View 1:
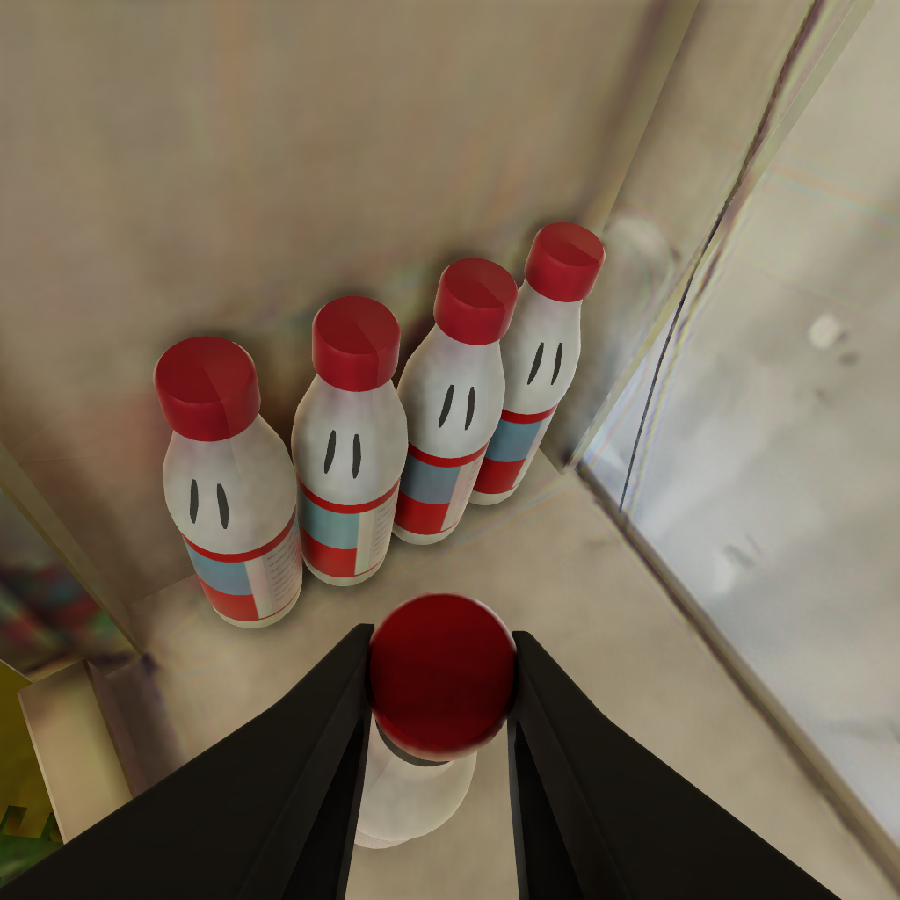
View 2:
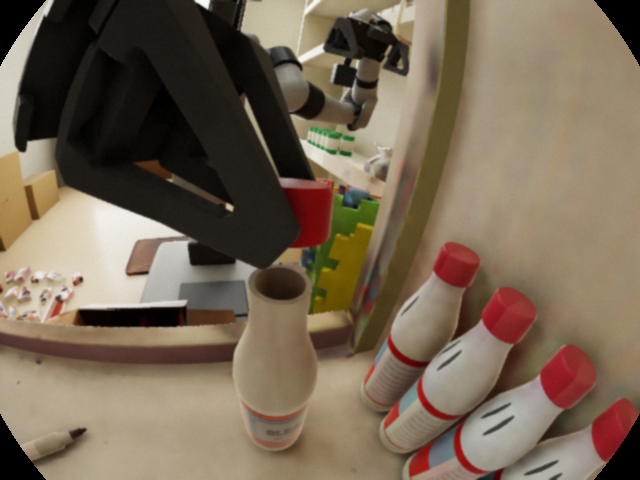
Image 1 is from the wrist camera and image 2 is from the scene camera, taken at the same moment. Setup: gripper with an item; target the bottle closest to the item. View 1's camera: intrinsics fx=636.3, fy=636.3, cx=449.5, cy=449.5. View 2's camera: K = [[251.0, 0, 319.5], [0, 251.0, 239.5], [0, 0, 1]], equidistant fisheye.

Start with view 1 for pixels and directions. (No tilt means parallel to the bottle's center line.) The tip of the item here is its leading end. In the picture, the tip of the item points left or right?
right

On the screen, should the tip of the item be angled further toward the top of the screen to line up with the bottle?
No
